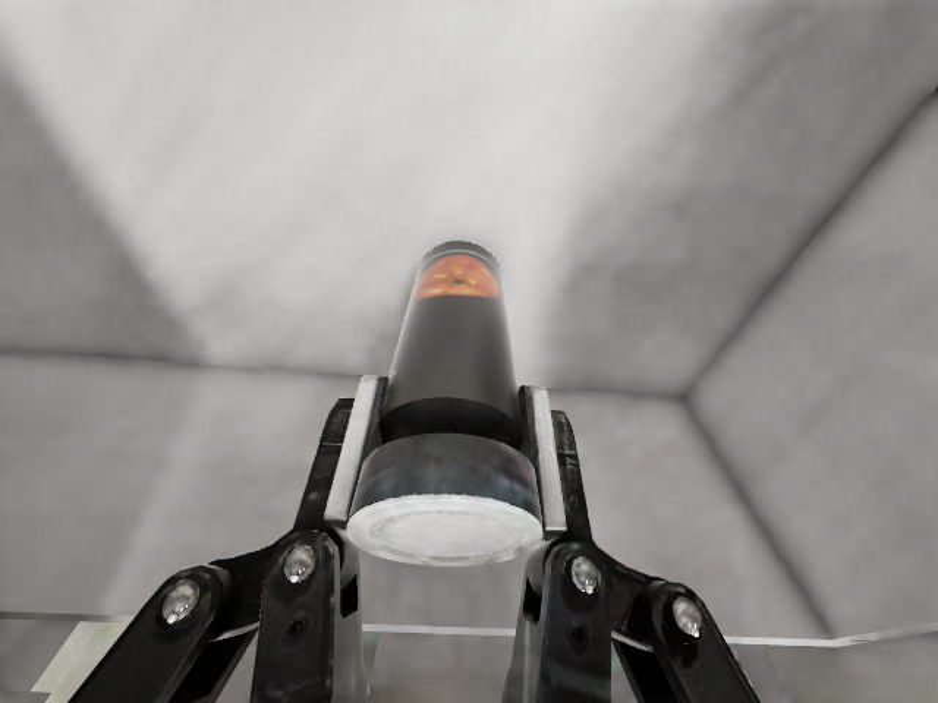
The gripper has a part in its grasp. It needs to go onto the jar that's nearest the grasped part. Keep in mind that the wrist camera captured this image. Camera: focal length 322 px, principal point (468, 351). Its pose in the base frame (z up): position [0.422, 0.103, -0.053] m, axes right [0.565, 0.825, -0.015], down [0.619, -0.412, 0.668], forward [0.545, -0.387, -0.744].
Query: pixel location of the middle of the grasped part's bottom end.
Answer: (448, 480)
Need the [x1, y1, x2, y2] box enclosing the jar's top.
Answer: [372, 397, 523, 481]
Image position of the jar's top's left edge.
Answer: (372, 441)
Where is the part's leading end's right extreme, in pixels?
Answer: (533, 483)
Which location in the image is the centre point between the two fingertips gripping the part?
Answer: (454, 389)
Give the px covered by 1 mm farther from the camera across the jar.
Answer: 2.0
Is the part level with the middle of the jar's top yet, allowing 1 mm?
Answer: No
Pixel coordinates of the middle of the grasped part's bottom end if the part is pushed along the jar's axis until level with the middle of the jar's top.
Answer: (451, 438)
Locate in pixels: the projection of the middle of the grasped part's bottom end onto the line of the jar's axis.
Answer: (445, 486)
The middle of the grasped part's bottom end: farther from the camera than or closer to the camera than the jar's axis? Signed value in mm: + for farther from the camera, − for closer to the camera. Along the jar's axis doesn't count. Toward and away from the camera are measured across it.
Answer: -3.4
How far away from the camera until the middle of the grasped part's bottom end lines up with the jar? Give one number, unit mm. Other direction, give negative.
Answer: 3.4
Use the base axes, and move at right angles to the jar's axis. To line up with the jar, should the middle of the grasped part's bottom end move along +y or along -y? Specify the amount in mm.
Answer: 2.6 mm -y
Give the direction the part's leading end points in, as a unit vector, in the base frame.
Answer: [-0.02, 0.00, -1.00]
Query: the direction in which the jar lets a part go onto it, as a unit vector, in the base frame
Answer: [0.00, 0.00, -1.00]
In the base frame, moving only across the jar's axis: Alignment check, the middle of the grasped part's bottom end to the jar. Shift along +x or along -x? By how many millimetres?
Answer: 2.2 mm +x
